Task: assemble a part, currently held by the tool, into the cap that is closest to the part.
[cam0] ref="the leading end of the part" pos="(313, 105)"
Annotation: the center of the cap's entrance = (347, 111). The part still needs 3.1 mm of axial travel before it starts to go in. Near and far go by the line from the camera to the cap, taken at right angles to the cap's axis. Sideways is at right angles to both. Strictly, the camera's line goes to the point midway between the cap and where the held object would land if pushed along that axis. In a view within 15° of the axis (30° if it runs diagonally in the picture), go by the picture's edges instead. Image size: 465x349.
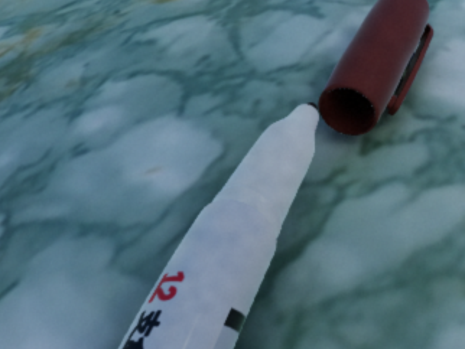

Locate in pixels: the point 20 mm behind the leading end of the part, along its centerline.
(271, 172)
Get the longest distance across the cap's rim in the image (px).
55
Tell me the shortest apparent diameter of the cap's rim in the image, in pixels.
42
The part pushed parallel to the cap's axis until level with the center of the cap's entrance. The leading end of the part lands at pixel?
(319, 94)
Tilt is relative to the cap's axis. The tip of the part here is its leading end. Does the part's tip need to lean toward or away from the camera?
It needs to lean toward the camera.
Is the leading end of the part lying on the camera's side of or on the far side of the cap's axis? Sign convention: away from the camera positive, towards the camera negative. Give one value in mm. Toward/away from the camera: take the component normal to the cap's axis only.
-0.3
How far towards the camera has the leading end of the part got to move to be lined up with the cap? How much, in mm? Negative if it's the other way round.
-0.3
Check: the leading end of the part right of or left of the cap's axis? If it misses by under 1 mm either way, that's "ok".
Left
